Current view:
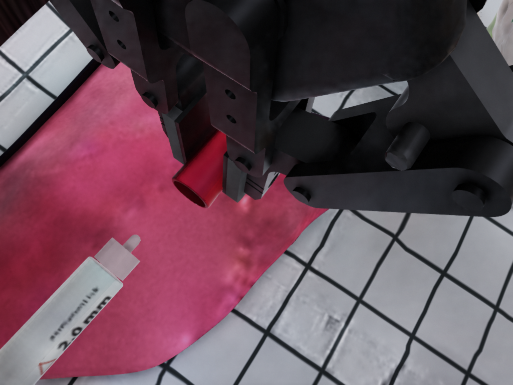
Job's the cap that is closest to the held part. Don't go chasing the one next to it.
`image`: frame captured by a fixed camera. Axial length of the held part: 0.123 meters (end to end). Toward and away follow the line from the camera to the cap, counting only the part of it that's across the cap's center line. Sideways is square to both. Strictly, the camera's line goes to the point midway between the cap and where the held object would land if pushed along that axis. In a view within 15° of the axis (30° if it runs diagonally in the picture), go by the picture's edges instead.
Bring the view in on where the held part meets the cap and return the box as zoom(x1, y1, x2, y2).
zoom(0, 115, 270, 385)
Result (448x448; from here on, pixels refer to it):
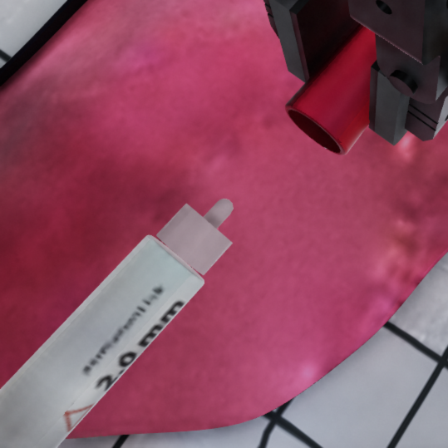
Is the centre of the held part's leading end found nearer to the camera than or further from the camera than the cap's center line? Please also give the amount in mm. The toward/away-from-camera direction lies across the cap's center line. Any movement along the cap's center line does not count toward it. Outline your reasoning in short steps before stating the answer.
Leading end at (230,200), cap at (314,131)
Gap along the axis ≈ 21.4 mm
Pushed straight in, it lands at (295,123)
Its miss has a component of 5.4 px further from the camera
Scale that way ≈ 0.99 px/mm
Offset = 5.4 / 0.99 = 5.5 mm
Answer: further, 5.5 mm
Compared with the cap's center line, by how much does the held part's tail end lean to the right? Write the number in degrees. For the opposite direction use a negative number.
-3
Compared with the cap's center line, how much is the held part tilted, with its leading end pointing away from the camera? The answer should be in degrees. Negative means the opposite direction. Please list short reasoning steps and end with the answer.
Leading end at (230,200)
50 mm back along its center line: (44,401)
If it were straight, that would be at (53,410)
The difference has a component of 2.2 px further from the camera
At about 1.46 px/mm, that's 2.2 / 1.46 = 1.5 mm
Its tail end leans asin(1.5 / 50) = 2° that way, so its leading end points nearer to the camera
Answer: -2
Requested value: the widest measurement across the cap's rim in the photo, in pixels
66 px
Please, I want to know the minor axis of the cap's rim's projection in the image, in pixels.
14 px
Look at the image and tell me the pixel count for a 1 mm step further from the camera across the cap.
1.0
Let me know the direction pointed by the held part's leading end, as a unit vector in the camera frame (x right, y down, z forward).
[0.62, -0.73, 0.28]
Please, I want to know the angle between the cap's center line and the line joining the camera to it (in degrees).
78 degrees
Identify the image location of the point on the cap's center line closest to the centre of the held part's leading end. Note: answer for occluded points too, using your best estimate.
(247,211)
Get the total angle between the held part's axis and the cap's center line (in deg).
3 degrees
